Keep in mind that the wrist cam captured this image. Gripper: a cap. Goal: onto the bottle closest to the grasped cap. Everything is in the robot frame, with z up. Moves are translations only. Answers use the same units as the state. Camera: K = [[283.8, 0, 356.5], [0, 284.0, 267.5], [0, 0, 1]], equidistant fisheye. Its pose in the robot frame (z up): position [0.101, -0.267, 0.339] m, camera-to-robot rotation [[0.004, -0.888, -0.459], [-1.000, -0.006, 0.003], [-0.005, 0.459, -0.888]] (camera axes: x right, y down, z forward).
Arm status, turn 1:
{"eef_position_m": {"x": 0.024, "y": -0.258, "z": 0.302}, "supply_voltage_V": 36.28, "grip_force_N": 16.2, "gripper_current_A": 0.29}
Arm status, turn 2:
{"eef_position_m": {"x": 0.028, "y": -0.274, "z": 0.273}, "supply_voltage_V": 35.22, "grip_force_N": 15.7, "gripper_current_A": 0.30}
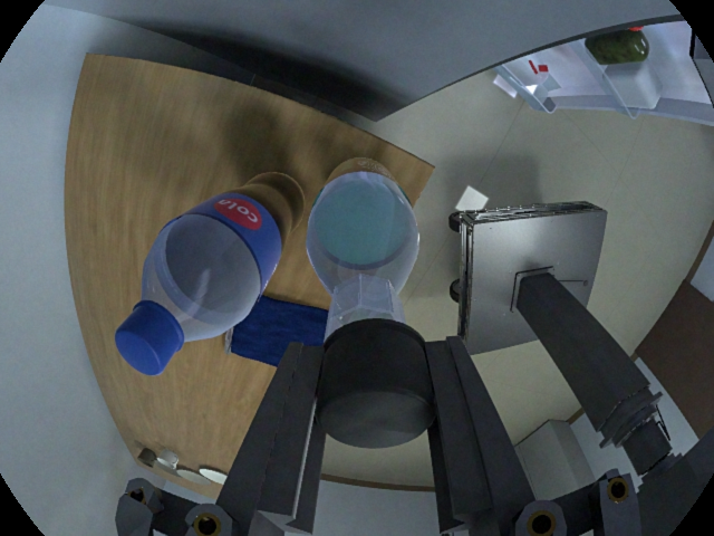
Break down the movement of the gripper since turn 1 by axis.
{"x": 0.004, "y": -0.016, "z": -0.029}
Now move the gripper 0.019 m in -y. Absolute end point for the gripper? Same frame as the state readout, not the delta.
{"x": 0.028, "y": -0.293, "z": 0.273}
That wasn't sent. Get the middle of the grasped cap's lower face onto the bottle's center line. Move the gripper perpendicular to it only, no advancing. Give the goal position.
{"x": 0.030, "y": -0.271, "z": 0.273}
